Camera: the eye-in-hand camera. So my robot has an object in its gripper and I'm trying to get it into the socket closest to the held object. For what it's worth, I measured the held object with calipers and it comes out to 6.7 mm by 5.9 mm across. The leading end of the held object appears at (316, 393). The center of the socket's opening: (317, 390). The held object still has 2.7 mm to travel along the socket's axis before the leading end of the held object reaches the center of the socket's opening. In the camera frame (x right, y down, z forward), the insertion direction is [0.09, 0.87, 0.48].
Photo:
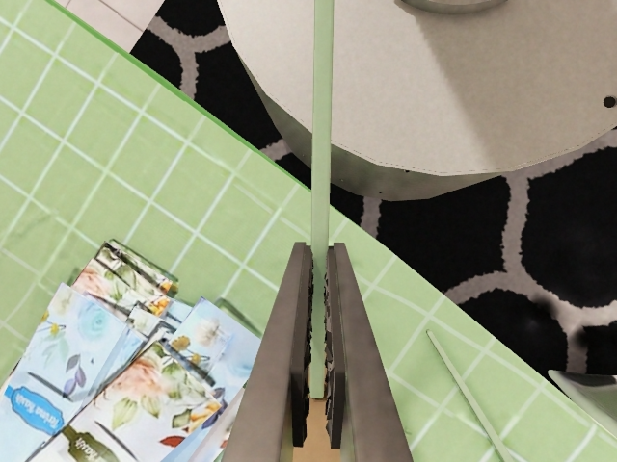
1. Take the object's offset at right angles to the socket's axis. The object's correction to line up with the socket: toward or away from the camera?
Away
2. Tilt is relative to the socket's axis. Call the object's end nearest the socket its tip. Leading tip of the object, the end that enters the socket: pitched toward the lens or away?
Toward the lens
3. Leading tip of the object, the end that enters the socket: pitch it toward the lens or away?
Away
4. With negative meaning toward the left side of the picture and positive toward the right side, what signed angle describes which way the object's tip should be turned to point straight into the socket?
+5°
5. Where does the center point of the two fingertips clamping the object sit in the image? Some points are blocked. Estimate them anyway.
(319, 271)
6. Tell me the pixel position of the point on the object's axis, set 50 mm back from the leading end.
(318, 315)
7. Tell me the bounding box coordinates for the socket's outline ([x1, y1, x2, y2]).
[309, 383, 326, 399]
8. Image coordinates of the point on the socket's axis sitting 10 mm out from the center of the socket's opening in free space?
(316, 378)
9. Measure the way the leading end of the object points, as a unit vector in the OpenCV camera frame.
[0.00, 0.89, 0.45]
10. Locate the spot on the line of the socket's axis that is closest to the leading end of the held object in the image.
(317, 387)
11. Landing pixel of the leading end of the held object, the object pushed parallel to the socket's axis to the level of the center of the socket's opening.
(317, 396)
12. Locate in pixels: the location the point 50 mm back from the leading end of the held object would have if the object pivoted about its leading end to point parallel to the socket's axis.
(306, 319)
